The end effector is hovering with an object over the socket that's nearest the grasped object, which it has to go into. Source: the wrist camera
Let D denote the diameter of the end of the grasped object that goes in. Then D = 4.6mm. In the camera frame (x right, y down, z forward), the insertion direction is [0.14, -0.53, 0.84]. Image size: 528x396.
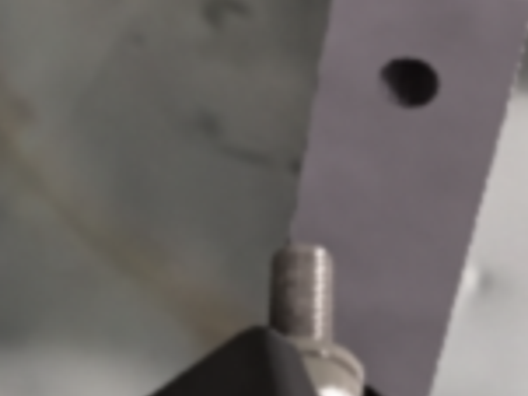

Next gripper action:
Tilt the object's rear end 6 degrees left and 7 degrees closer to the camera, pivoting on its leading end. Shift the object 7 mm right and 2 mm closer to the camera. Then guide it straight in.
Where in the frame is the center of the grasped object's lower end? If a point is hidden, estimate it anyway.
x=301, y=259
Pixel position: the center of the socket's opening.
x=408, y=83
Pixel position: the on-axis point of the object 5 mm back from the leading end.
x=300, y=314
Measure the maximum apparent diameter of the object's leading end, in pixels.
62
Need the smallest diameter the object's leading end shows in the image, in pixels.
39
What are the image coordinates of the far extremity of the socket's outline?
x=404, y=107
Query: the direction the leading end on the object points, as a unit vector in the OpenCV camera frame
[0.04, -0.63, 0.77]
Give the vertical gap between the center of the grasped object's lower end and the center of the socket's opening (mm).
21
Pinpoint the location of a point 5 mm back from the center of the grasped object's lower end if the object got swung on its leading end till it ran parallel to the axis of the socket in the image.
x=293, y=308
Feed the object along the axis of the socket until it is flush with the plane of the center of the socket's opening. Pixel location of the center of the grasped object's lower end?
x=330, y=92
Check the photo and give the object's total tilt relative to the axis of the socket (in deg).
9
